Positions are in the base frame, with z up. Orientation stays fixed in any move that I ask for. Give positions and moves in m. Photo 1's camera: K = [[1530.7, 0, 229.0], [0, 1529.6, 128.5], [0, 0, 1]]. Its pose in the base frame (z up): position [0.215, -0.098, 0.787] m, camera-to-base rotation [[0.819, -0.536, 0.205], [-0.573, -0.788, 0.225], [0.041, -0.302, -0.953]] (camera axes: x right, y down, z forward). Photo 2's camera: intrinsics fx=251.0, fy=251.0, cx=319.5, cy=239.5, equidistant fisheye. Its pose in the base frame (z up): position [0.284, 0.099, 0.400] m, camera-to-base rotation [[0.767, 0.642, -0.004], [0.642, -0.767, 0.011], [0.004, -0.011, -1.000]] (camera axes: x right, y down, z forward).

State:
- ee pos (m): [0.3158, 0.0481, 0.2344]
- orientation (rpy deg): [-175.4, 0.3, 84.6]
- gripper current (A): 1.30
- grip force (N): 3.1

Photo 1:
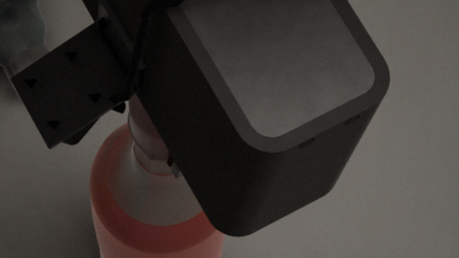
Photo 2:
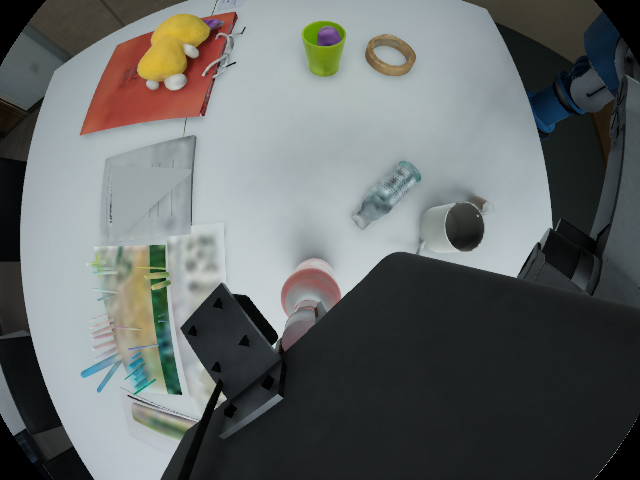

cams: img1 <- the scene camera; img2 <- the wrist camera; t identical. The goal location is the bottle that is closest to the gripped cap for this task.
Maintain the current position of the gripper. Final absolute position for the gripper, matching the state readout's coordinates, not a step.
[0.3158, 0.0481, 0.2344]
